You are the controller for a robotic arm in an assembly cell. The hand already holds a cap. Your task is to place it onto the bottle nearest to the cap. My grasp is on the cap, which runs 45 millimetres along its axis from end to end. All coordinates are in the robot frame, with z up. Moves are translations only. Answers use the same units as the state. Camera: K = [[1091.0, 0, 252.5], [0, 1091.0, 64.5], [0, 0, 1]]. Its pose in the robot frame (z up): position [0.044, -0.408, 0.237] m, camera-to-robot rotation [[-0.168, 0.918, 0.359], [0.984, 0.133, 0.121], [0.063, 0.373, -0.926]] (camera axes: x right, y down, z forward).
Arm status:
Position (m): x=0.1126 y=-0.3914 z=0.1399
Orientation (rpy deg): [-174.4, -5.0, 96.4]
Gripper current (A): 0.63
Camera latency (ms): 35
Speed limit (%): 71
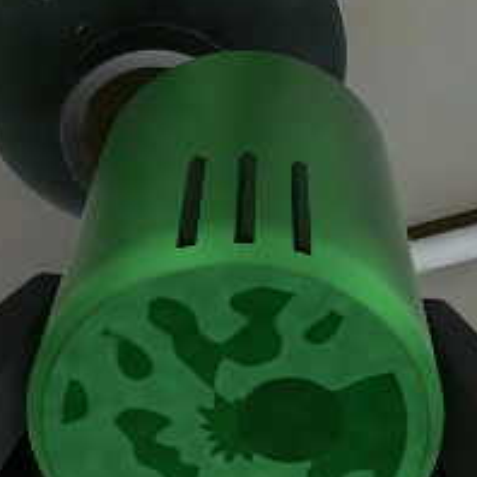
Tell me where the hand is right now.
x=0.1126 y=-0.3914 z=0.1399
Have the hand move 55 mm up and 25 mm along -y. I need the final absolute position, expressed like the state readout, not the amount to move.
x=0.1126 y=-0.4164 z=0.1949
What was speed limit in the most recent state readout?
71%
